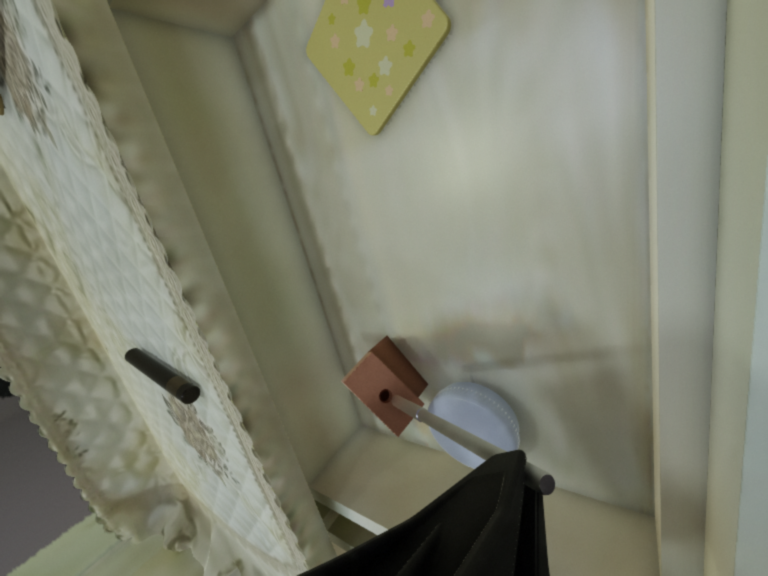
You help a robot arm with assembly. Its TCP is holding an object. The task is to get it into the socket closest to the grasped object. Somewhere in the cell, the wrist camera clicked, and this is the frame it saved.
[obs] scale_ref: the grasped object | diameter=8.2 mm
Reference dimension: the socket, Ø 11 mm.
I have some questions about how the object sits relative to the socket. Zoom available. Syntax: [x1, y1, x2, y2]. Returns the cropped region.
[350, 340, 450, 440]
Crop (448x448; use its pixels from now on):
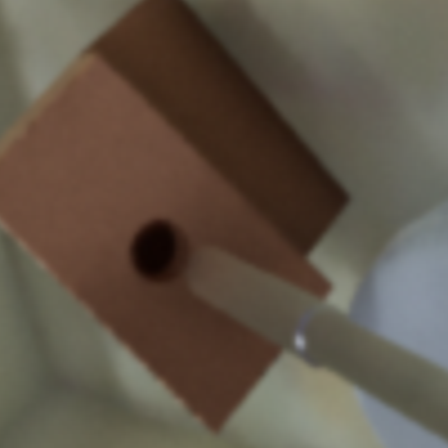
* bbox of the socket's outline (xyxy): [131, 219, 189, 282]
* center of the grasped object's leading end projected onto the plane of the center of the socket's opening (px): (177, 258)
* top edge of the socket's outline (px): (160, 219)
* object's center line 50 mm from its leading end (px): (325, 337)
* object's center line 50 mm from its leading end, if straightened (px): (299, 312)
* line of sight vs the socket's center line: 13.2 degrees
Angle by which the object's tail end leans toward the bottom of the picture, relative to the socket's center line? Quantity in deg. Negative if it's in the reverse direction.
3.8
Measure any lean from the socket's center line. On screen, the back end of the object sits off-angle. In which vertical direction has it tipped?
Down
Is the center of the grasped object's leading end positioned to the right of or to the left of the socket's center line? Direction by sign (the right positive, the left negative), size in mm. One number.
3.1
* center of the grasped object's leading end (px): (209, 272)
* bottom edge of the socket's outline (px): (160, 283)
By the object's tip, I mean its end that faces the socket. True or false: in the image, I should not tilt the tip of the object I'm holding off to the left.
True
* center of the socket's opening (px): (160, 251)
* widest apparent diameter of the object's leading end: 51 px
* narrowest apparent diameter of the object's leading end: 46 px
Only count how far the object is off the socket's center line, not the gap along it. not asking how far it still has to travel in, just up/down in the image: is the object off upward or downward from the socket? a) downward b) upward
a
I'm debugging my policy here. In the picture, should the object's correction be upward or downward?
Upward
